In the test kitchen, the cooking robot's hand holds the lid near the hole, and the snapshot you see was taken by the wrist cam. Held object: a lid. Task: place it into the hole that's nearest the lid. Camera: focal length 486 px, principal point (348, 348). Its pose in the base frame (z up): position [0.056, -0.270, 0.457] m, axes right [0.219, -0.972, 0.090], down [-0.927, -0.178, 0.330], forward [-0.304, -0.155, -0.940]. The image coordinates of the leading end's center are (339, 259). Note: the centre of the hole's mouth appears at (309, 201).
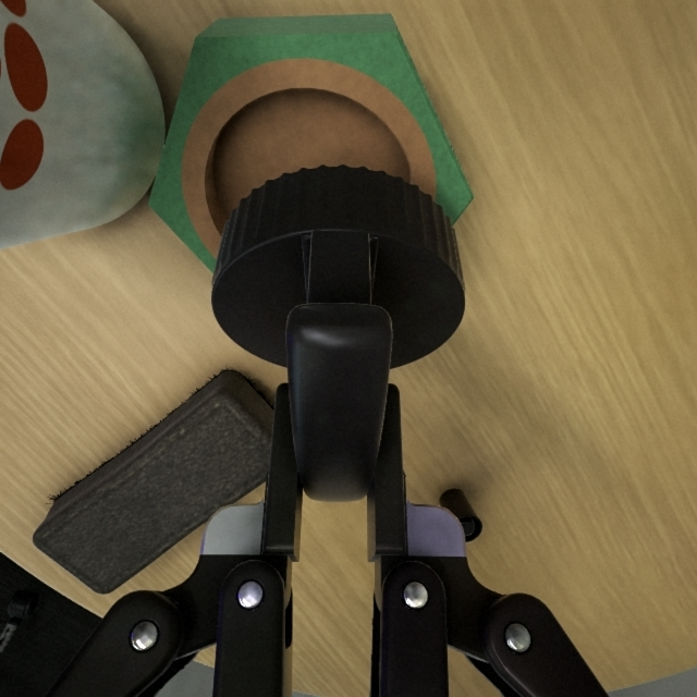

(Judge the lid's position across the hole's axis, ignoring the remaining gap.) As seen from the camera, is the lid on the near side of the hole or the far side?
far
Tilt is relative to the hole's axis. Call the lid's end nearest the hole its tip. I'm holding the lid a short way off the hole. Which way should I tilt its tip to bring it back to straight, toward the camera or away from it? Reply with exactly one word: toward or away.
away
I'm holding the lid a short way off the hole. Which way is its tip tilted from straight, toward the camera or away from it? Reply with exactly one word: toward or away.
toward
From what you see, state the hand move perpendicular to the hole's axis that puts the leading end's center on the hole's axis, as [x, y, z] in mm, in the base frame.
[0.5, 11.2, 0.2]
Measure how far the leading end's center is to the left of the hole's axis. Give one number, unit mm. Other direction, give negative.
-11.0
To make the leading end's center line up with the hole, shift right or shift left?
Left
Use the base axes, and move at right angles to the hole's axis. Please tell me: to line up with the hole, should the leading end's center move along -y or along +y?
+y
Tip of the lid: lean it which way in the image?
Right
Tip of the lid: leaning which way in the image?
Left
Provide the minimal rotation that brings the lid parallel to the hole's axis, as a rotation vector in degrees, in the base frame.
[-4, 17, -2]
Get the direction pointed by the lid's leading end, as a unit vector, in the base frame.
[0.65, 0.07, -0.76]
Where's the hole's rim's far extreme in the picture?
(304, 286)
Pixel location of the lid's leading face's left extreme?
(222, 250)
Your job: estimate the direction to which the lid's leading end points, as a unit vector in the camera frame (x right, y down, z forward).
[0.00, -0.86, 0.50]
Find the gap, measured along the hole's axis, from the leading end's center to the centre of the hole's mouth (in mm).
31.6
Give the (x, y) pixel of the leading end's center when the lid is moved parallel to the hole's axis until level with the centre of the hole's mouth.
(341, 210)
